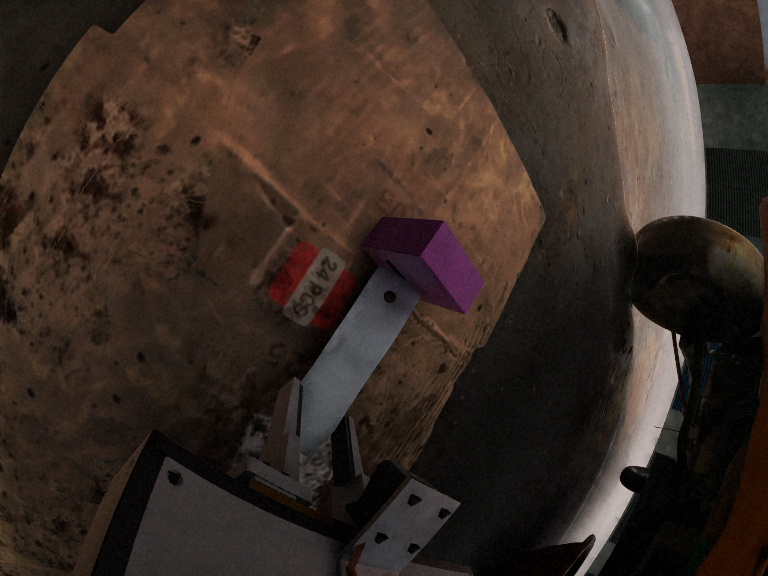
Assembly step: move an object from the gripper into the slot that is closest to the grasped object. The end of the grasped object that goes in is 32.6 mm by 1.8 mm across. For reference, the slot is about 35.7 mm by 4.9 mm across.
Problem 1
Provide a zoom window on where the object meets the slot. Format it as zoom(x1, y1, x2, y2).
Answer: zoom(240, 190, 470, 420)
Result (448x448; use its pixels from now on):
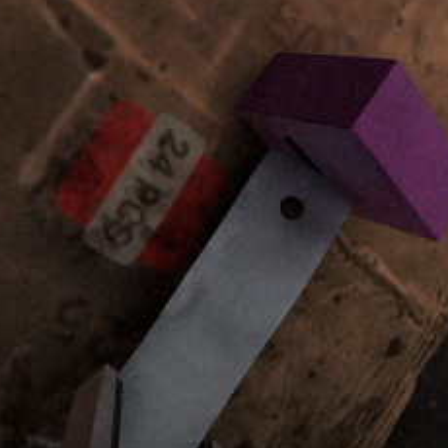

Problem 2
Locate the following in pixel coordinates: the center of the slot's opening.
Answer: (316, 171)

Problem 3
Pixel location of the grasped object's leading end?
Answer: (317, 172)

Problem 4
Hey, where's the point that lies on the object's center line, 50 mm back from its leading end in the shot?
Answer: (231, 301)

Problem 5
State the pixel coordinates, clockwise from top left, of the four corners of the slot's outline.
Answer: (281, 135), (291, 137), (349, 203), (339, 200)

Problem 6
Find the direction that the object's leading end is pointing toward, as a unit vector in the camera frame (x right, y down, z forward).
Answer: [0.53, -0.78, 0.33]

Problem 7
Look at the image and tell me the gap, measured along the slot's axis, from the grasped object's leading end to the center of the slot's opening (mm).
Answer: 1 mm

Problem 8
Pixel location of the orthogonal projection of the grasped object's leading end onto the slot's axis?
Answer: (315, 173)

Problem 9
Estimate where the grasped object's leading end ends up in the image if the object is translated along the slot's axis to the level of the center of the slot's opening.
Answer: (318, 169)

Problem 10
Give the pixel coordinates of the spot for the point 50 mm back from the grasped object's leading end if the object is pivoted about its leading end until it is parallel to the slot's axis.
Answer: (227, 300)

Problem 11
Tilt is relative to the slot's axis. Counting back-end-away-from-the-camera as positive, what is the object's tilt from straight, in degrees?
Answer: -5.3 degrees

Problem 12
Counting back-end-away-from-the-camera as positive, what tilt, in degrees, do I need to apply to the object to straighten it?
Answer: 5.3 degrees

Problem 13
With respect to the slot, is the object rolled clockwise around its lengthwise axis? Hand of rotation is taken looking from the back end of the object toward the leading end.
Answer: No

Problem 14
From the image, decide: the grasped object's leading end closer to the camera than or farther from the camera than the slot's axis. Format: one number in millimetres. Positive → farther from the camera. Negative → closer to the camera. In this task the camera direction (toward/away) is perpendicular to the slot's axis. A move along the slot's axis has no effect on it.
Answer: -2

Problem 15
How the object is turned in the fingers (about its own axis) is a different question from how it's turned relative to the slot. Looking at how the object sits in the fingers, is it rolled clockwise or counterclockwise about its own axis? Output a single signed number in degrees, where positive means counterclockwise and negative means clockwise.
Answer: 19.0
